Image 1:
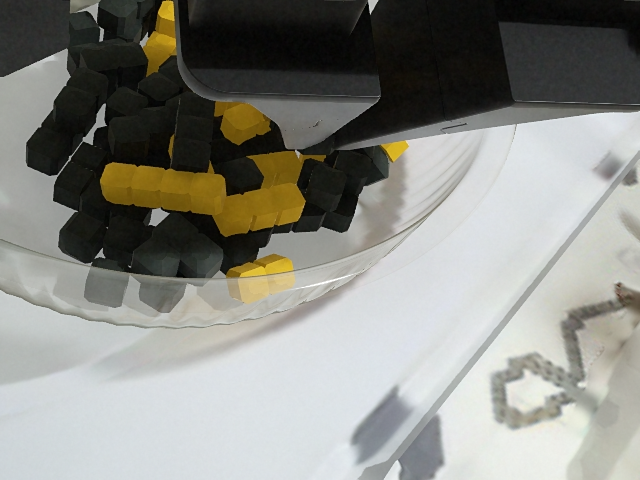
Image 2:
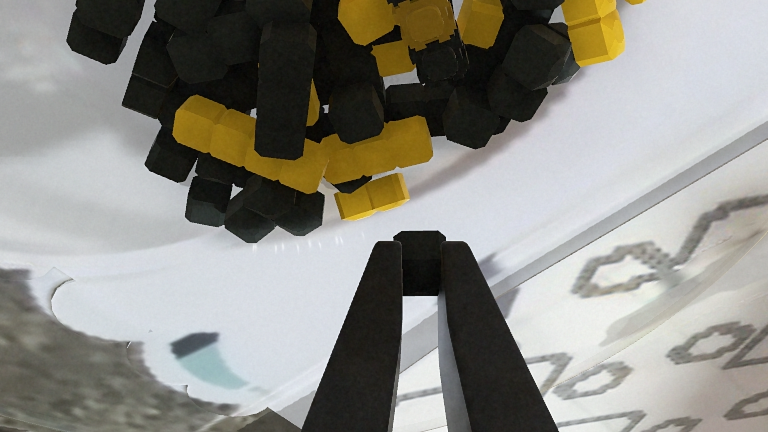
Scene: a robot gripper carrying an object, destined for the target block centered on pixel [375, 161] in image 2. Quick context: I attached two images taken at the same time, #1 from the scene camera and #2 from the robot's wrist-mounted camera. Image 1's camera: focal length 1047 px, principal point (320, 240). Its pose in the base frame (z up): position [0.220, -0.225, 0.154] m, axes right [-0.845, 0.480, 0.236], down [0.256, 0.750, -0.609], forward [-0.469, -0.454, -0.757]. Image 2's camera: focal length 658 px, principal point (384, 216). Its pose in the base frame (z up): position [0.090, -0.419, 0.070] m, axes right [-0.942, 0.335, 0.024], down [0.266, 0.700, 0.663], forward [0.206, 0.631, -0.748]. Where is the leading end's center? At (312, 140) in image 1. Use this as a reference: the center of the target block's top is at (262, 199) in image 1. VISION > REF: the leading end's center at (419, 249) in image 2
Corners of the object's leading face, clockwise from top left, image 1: (291, 126), (327, 126), (335, 155), (297, 155)
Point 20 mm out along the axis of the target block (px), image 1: (280, 141)
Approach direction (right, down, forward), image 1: [-0.24, 0.61, 0.76]
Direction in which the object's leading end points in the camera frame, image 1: [-0.21, 0.60, 0.77]
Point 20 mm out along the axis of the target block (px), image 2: (377, 234)
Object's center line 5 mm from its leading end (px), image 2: (420, 271)
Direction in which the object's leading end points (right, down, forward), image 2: [0.00, -0.67, 0.74]
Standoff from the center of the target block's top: 22.1 mm
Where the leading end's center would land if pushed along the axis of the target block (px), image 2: (411, 167)
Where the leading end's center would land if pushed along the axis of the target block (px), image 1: (291, 204)
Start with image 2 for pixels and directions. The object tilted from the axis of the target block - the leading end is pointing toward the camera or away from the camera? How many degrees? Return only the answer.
Toward, 0.3°
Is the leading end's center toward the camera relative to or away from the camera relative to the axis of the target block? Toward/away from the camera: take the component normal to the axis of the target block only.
Away
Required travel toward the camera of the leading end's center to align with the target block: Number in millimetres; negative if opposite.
1.9
